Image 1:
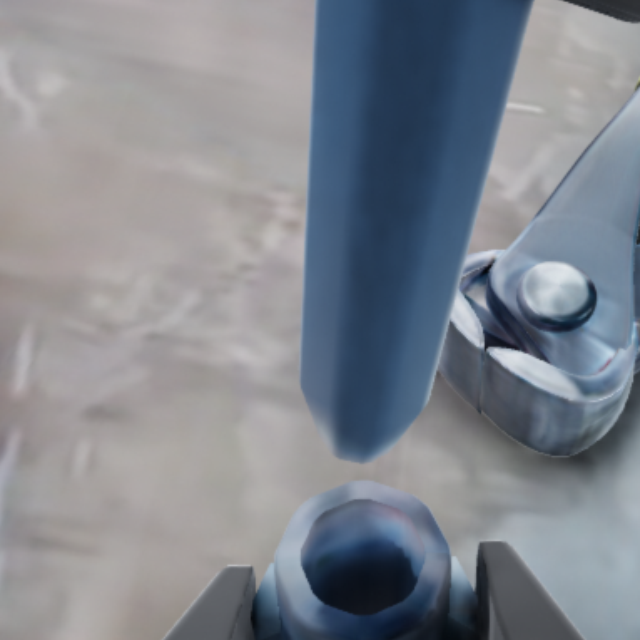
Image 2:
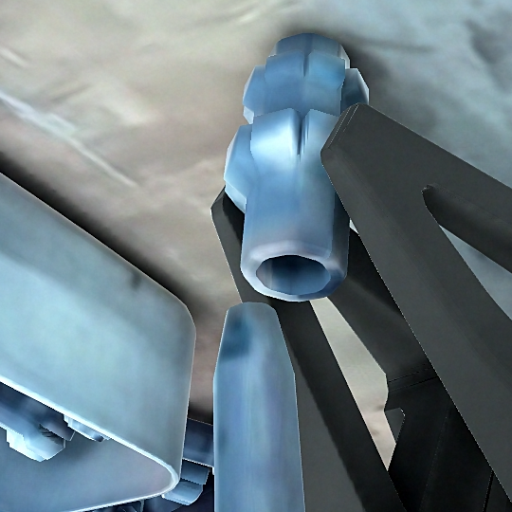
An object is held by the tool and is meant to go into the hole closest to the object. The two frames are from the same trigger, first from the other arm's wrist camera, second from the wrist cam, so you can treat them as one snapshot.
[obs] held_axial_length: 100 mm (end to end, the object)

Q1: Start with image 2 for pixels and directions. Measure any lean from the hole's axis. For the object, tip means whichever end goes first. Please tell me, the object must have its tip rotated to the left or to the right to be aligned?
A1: To the right.
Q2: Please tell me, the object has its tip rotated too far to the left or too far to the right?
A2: Too far to the left.
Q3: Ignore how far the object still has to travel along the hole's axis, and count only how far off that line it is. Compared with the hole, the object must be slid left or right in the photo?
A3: Right
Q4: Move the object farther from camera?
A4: Yes
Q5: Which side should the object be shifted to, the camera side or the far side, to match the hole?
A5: The far side, 4.4 mm.
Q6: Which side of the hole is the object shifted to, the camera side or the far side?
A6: The camera side, 4.4 mm.
